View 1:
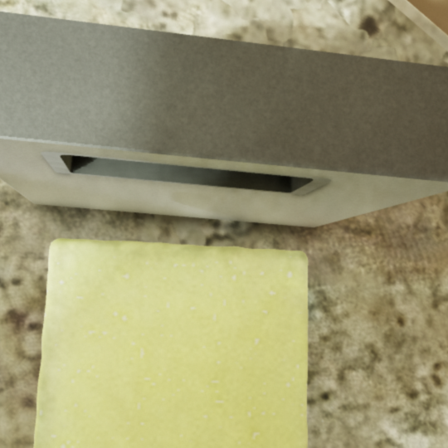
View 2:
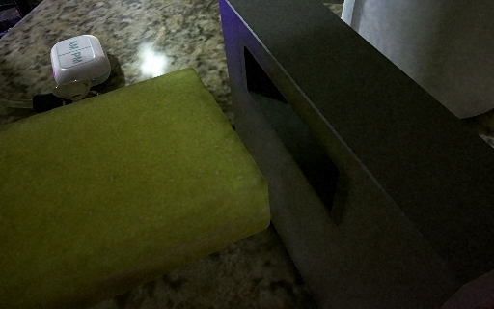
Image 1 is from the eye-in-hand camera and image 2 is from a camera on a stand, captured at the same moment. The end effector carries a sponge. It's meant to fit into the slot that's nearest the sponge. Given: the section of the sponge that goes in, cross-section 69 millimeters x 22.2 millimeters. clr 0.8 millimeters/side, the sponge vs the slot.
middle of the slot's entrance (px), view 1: [186, 175]
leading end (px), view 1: [179, 245]
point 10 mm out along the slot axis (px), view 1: [184, 209]
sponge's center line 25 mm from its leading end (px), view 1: [175, 335]
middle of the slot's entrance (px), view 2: [283, 120]
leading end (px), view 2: [229, 134]
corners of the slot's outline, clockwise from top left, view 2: [243, 43], [339, 170], [330, 213], [247, 89]
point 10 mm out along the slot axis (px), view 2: [258, 129]
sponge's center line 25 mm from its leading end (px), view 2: [160, 160]
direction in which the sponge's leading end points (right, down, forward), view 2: [0.91, -0.35, 0.23]
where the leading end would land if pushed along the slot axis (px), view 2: [282, 115]
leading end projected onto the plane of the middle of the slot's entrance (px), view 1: [184, 174]
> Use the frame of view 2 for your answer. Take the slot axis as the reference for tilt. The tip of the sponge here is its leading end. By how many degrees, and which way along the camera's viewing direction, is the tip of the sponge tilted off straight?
1.7° away from the camera
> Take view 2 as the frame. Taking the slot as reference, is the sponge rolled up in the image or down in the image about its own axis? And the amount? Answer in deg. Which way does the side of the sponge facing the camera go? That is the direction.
5.0 degrees up
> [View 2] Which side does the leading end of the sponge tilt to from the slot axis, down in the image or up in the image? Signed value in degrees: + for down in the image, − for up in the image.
-0.8
